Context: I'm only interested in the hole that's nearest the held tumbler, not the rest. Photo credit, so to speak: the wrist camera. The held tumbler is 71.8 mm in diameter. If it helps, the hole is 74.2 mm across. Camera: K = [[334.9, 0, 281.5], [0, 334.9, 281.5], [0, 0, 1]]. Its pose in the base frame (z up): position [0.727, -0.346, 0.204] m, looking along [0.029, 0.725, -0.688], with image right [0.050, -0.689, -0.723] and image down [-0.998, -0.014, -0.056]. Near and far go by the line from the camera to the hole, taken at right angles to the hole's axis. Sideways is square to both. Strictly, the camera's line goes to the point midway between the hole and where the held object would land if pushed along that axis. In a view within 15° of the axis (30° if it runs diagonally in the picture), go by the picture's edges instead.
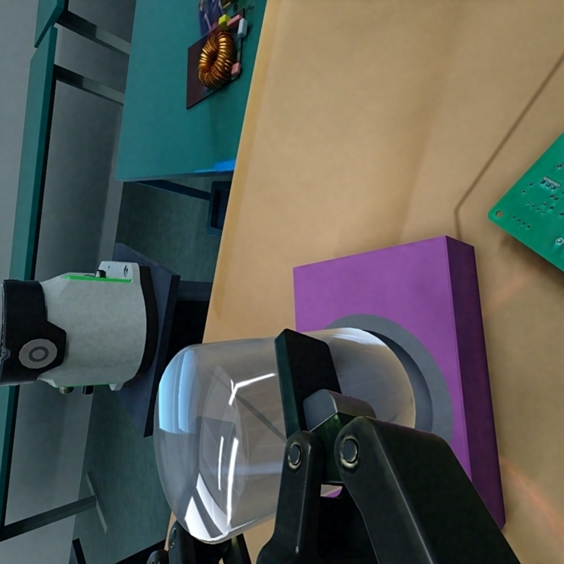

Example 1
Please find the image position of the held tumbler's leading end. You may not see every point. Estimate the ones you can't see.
(349, 396)

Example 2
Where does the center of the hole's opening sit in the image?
(364, 398)

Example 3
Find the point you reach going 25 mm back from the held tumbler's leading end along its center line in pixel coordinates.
(319, 404)

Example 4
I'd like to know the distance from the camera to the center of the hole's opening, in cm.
20.0 cm

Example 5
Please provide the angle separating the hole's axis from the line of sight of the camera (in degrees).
35.4 deg

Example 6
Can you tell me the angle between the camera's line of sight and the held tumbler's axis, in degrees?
36.6 deg

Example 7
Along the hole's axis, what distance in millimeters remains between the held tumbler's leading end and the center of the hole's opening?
11.7 mm

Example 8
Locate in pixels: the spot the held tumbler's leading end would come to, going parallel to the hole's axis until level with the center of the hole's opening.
(362, 392)

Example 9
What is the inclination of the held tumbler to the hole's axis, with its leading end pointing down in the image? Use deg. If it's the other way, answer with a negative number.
1.3

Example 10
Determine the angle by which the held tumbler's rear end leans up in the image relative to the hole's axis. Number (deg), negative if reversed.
1.3

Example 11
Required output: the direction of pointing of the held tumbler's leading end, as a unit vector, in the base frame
[-0.03, 0.00, -1.00]

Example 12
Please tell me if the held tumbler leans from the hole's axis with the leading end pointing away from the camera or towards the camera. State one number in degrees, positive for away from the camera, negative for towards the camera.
0.9

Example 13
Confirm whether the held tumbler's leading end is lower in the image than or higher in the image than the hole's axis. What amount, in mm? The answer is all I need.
Higher, 3.0 mm

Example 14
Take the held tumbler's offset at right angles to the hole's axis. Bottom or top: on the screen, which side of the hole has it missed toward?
top

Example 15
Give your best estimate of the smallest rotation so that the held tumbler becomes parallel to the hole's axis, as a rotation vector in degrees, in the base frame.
[0, -2, 0]

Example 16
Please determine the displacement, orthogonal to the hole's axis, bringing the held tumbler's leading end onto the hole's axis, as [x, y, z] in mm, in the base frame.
[-2.7, -1.4, 0.0]
